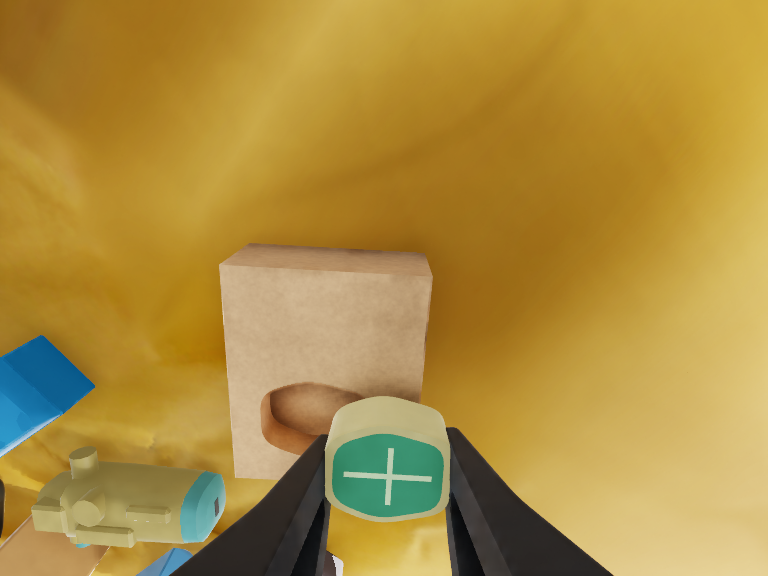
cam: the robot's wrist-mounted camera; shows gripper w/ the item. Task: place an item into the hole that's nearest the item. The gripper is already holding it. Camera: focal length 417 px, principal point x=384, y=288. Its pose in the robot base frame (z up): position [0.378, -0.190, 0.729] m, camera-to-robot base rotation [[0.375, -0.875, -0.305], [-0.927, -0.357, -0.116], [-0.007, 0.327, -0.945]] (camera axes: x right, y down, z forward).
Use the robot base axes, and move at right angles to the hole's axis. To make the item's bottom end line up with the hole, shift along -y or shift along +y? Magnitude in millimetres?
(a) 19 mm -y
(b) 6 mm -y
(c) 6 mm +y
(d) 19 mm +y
d

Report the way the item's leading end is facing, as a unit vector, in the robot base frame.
[-0.16, -0.07, -0.98]

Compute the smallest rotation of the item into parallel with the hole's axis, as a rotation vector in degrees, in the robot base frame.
[4, -9, 0]

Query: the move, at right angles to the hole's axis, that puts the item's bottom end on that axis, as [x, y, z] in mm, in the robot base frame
[-7.5, 19.1, 0.0]

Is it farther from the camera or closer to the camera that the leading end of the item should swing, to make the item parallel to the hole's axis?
closer

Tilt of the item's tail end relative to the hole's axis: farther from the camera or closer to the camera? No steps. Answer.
closer

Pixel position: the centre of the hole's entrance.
x=315, y=421

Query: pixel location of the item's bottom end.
x=387, y=440

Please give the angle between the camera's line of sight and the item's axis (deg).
29

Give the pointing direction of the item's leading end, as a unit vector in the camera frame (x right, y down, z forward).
[0.01, -0.15, 0.99]

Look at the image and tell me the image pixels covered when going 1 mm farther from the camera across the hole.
3.0

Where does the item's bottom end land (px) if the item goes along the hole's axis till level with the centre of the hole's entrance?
x=387, y=422

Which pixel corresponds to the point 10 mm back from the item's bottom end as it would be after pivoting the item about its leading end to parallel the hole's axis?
x=387, y=467
